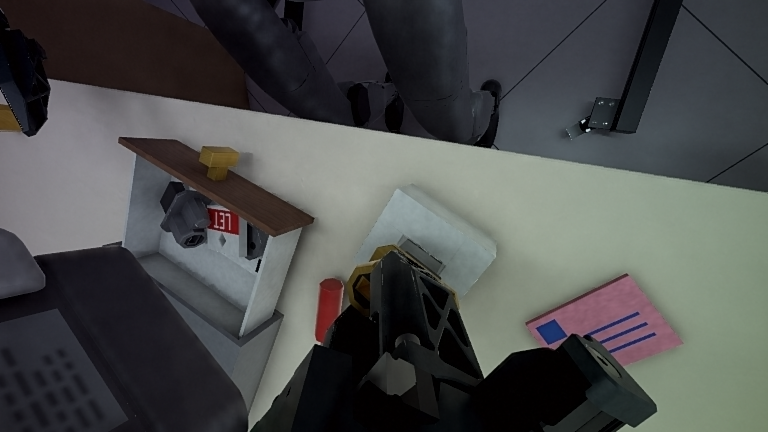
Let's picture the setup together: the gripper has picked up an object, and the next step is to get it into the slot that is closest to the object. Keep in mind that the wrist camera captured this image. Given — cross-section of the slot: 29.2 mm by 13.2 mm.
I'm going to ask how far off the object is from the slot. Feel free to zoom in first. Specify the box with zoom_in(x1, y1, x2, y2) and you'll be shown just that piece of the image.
zoom_in(330, 210, 530, 410)
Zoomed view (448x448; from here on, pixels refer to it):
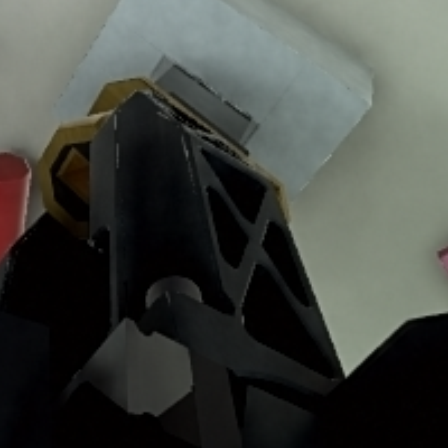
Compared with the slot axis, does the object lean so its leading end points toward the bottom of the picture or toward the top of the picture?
Down
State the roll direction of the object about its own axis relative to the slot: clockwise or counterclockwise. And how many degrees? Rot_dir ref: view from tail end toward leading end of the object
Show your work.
Across its leading end, its midline runs from (162,105) to (242,168)
Matched to the slot, that would run from (163,102) to (240,170)
So it's rolled about 3° counterclockwise
So: Counterclockwise, 3°
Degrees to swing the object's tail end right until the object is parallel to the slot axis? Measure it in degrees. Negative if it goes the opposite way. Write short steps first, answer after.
Leading end at (200,135)
50 mm back along its center line: (102,173)
If it were straight, that would be at (136,227)
The difference has a component of 37.0 px left
At about 5.04 px/mm, that's 37.0 / 5.04 = 7.3 mm
Its tail end leans asin(7.3 / 50) = 8° that way, so its leading end points right
So: 8
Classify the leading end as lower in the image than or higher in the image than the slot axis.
Lower
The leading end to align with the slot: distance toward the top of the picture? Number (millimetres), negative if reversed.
4.8
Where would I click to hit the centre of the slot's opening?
(196,109)
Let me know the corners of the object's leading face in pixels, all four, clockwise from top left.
(171,89), (252,152), (231,184), (152,120)
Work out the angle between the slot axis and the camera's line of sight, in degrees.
23°
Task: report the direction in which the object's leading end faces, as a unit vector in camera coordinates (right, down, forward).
[0.47, 0.01, 0.88]
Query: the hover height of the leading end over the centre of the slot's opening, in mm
5.9 mm
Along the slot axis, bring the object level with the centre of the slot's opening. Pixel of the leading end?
(206,128)
